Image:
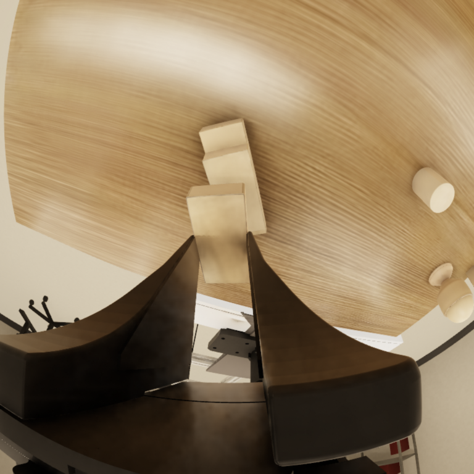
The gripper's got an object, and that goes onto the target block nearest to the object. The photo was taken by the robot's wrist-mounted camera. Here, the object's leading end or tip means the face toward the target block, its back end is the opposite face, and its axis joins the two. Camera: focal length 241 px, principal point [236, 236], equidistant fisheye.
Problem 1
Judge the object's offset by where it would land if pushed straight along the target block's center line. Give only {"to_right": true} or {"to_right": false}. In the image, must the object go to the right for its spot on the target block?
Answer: {"to_right": true}

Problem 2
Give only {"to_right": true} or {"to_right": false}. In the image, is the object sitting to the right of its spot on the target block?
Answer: {"to_right": false}

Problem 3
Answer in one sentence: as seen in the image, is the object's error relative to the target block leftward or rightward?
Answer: Its error is leftward.

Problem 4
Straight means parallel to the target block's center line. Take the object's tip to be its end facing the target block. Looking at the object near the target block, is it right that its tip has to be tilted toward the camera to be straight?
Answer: Yes

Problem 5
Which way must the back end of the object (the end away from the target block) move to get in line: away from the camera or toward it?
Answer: Away from the camera

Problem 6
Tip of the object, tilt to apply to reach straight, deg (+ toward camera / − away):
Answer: 5°

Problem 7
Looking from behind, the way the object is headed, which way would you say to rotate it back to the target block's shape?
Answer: Counterclockwise.

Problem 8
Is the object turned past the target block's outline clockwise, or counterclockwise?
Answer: clockwise

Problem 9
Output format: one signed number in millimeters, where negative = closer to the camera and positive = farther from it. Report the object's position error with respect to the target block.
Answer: 10.1
